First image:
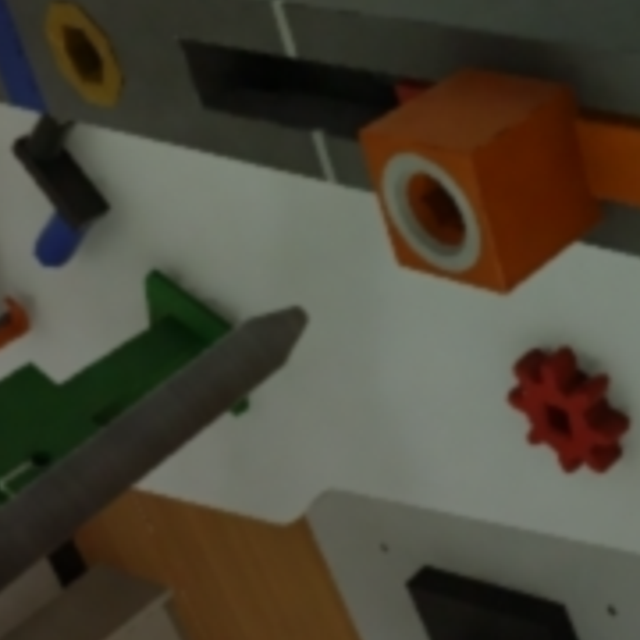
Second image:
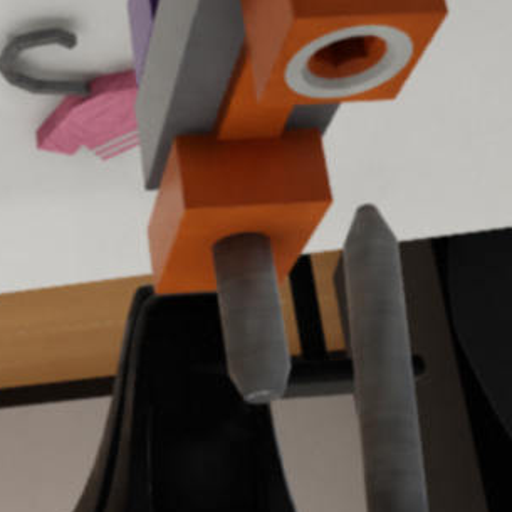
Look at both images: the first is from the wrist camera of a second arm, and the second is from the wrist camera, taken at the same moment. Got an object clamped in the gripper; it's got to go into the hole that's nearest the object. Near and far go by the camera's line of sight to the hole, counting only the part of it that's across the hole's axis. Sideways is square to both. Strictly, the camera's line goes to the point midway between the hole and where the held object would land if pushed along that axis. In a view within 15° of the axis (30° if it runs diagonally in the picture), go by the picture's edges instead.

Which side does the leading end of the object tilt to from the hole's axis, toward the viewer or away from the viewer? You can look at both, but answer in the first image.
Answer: Toward
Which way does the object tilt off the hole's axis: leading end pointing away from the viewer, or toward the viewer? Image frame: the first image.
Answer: Toward
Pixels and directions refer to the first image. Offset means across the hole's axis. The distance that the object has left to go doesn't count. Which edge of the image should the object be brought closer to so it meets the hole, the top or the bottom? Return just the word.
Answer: top
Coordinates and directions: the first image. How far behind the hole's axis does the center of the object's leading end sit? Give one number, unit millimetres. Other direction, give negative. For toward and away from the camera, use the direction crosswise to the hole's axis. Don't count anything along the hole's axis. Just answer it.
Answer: 0
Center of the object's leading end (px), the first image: [303, 312]
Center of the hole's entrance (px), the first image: [430, 213]
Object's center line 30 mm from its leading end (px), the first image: [42, 515]
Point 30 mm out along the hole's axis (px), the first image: [208, 364]
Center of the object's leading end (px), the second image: [366, 207]
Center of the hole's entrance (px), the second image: [347, 63]
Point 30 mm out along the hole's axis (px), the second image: [393, 291]
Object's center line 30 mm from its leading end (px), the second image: [391, 453]
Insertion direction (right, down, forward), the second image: [-0.07, -0.94, 0.32]
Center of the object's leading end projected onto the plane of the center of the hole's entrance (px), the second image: [339, 66]
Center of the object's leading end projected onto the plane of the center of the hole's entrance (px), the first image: [436, 221]
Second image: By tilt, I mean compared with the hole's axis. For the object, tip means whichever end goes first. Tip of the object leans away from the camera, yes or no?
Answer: Yes
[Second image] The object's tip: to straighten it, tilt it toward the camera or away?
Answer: Toward, by 5°.
